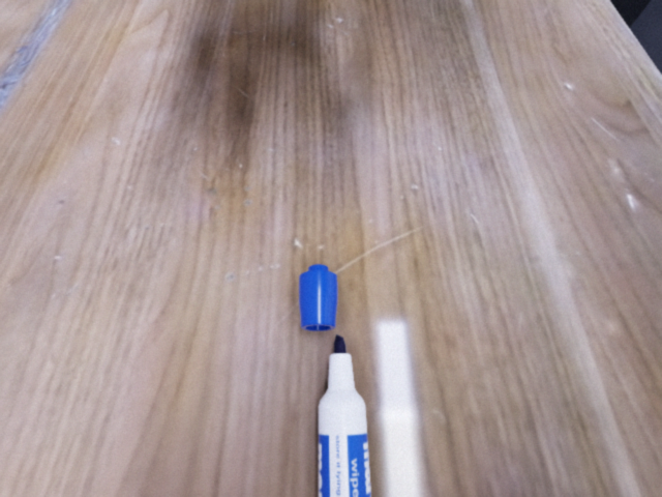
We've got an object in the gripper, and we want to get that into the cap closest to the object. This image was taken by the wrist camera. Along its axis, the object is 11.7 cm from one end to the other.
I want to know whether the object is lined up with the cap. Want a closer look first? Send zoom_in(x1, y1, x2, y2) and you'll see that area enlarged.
zoom_in(270, 290, 400, 420)
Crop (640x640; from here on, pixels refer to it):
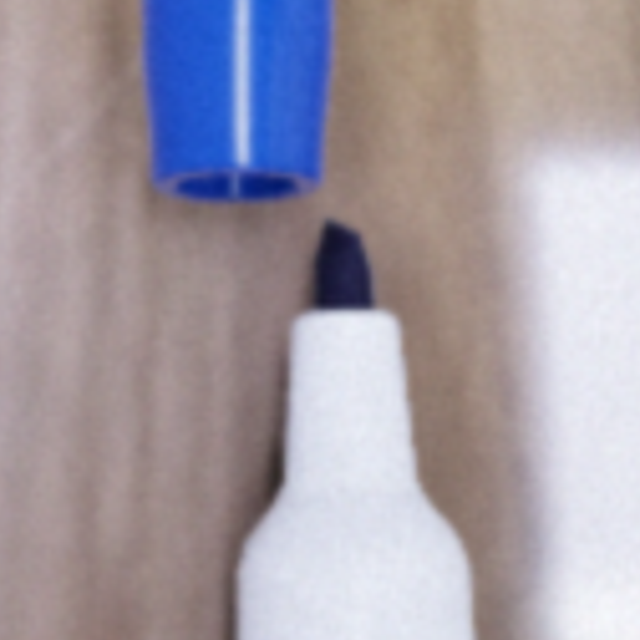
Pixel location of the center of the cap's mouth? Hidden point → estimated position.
(237, 187)
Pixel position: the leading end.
(335, 214)
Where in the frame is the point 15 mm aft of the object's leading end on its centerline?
(340, 400)
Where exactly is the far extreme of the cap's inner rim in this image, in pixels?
(238, 199)
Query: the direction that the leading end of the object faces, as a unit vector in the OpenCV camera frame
[-0.02, -0.89, 0.45]
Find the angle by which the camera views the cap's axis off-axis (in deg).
79
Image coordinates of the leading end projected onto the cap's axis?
(236, 221)
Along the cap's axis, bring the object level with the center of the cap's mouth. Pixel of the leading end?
(334, 180)
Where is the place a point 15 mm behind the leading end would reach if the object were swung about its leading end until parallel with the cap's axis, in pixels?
(339, 400)
